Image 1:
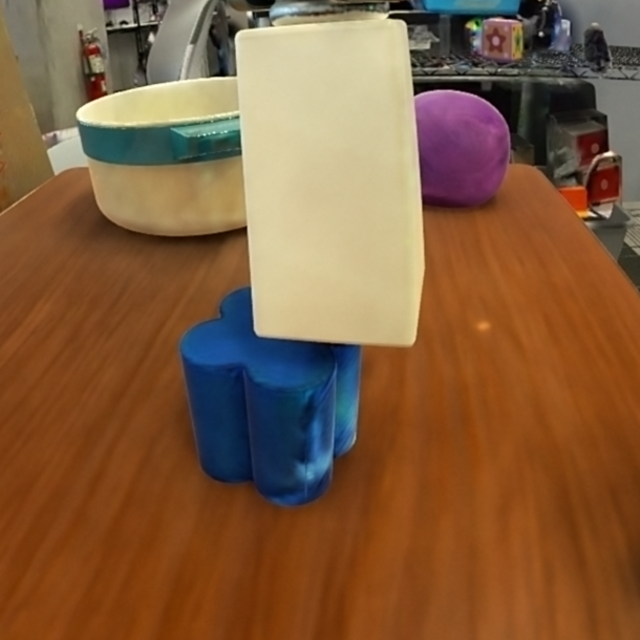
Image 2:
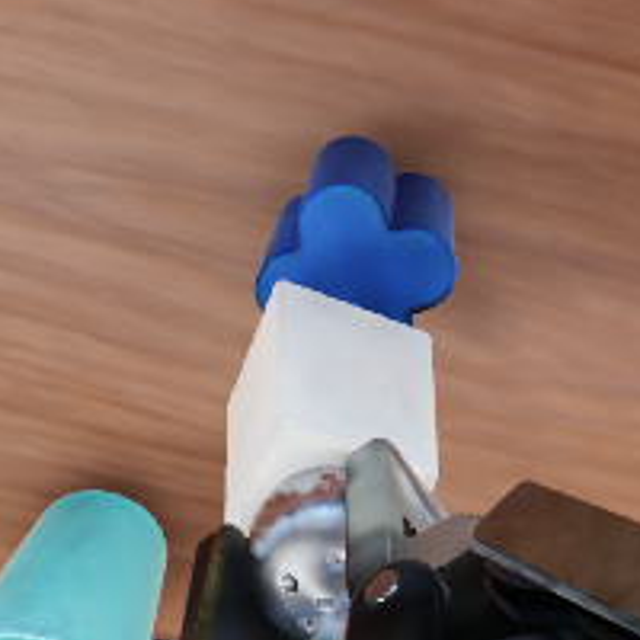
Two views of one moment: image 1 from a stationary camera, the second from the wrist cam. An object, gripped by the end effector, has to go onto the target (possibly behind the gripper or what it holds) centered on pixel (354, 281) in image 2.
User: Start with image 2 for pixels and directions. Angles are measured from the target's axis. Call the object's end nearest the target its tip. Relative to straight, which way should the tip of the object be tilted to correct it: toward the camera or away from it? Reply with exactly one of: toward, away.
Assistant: toward
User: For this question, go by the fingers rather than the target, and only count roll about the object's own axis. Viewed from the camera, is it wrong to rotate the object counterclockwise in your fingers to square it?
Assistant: Yes
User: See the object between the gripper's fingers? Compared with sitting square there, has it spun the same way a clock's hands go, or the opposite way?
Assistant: It has spun the opposite way to a clock's hands, by 34°.
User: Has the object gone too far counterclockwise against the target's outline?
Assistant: Yes
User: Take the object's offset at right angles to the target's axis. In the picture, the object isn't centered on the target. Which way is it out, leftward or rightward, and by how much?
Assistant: Leftward, 3 mm
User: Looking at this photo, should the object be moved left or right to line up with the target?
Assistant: It should be moved right.
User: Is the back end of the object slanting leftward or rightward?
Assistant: It slants rightward.
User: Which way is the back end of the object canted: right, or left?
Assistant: It's canted right.
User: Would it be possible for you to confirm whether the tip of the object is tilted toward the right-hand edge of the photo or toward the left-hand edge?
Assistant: It is tilted toward the left-hand edge.
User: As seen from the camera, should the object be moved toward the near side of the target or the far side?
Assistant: near
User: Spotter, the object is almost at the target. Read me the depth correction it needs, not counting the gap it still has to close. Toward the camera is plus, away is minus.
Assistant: +17 mm
